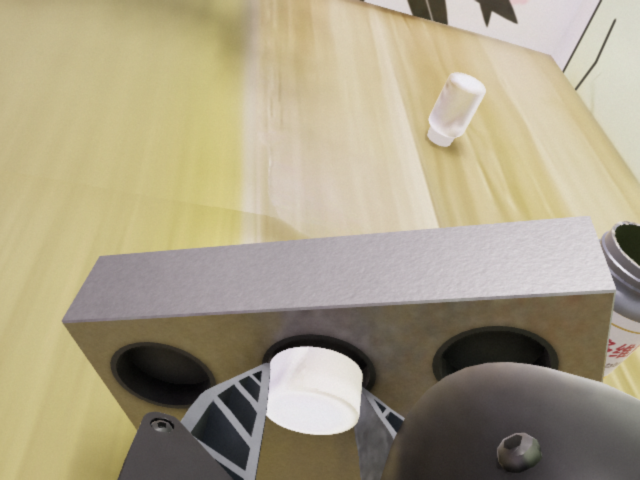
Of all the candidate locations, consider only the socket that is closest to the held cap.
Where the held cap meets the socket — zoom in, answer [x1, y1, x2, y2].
[210, 270, 380, 440]
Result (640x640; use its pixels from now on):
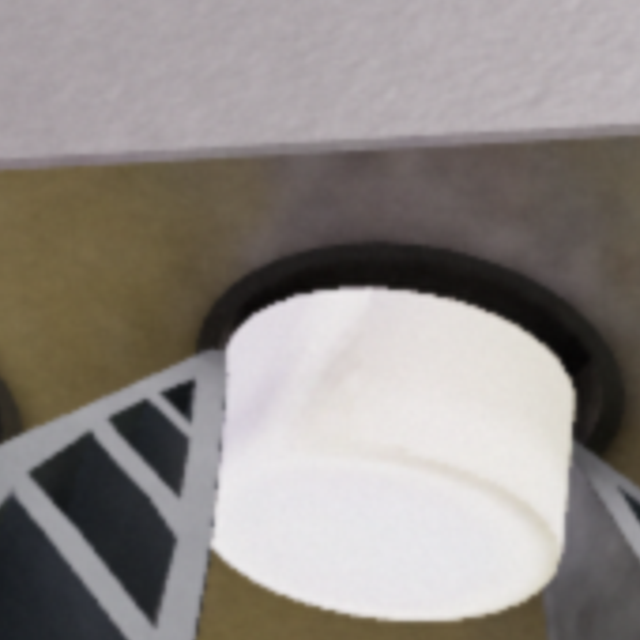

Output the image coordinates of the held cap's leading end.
(399, 377)

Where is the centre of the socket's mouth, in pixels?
(408, 385)

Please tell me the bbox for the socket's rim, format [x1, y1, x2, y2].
[219, 259, 600, 498]

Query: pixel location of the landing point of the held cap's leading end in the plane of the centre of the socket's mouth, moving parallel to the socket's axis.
(402, 358)

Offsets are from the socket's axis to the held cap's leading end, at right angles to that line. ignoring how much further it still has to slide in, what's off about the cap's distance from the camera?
it's too close

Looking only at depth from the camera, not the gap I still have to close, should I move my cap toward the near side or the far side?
Toward the far side.

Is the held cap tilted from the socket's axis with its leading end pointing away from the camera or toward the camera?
toward

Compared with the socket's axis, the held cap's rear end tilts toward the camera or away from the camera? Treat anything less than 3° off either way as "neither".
away
